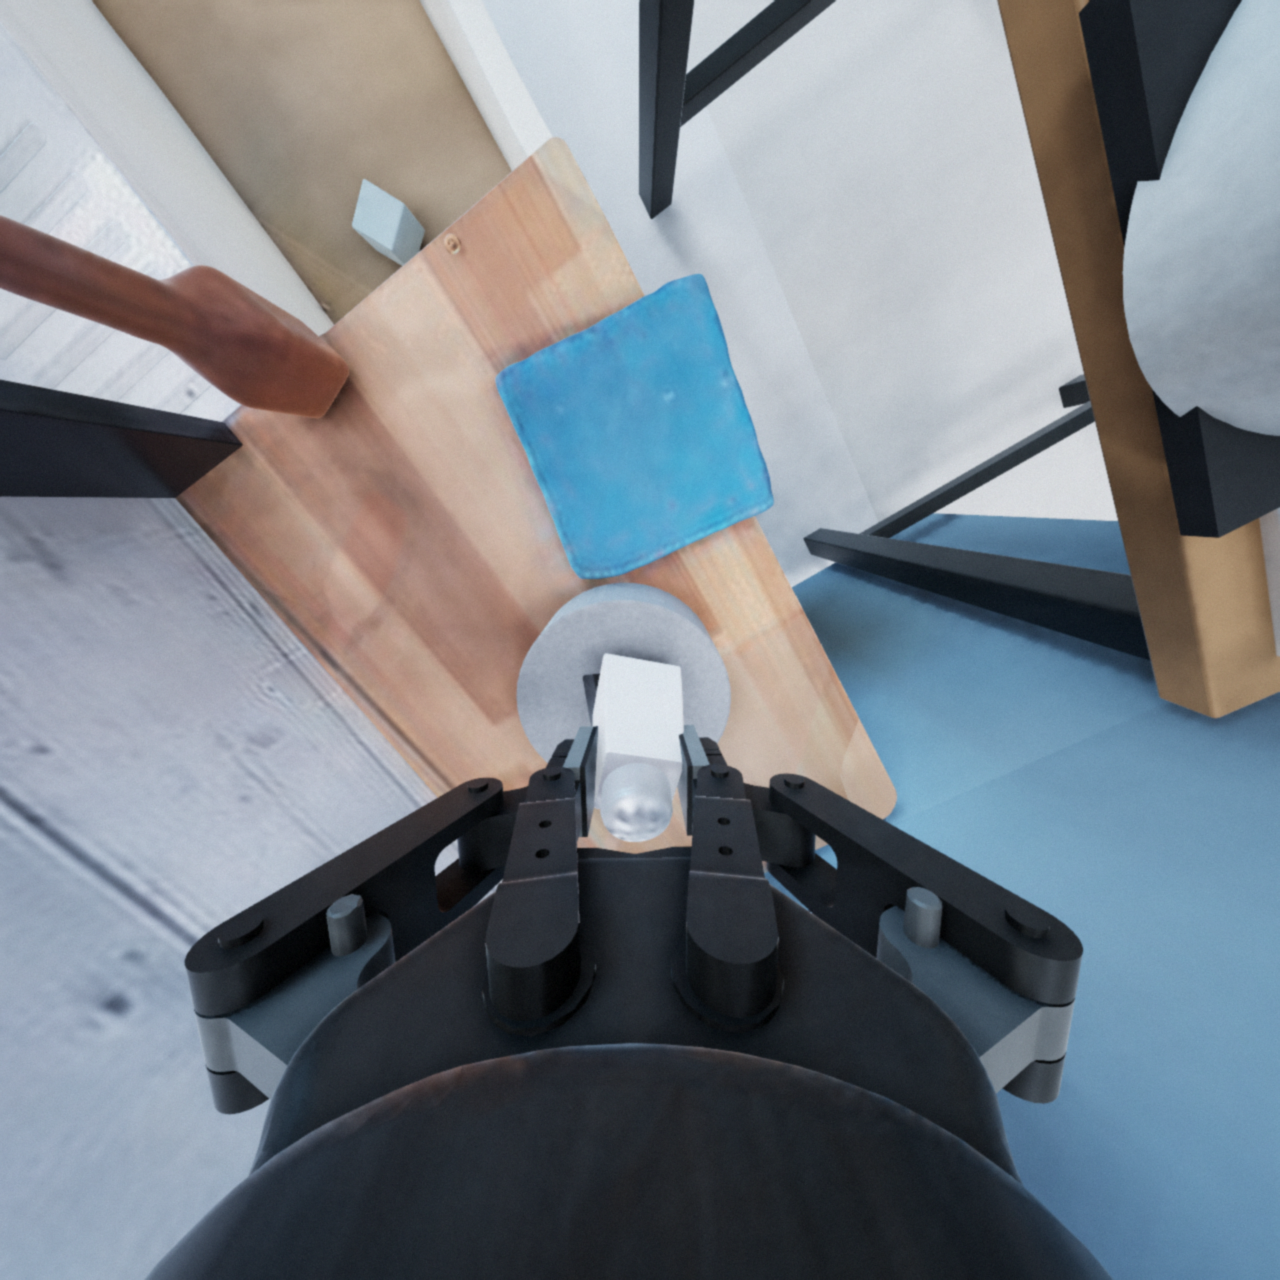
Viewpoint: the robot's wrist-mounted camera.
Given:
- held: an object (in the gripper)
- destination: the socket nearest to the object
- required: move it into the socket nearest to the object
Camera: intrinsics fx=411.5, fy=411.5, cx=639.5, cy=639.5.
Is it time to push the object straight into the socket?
Not yet. Swing the object's back end 6.5° nearer to the camera, pivoting on its leading end. Roll it 17.8° anticlockwise, as seen from its back end. Move the object 0.0051 m to the left and 0.0120 m further from the camera. Then slide it straight in.

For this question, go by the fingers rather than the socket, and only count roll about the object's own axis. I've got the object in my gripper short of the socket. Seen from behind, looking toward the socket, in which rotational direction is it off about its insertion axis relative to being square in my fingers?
Clockwise

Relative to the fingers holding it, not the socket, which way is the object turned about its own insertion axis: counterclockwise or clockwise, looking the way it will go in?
Clockwise

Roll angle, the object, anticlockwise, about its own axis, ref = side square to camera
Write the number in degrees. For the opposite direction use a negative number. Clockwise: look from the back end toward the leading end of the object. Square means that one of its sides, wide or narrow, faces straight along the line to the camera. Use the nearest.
-10.9

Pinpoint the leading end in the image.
[635, 691]

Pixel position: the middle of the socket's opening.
[623, 704]

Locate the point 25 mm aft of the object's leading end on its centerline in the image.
[635, 725]

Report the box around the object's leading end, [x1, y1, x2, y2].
[592, 652, 681, 728]

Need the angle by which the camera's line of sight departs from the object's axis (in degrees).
32.5

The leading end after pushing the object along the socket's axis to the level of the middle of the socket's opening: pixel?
[635, 682]

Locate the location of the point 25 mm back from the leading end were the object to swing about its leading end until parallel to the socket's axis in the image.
[635, 719]

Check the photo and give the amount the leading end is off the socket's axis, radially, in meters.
0.0130
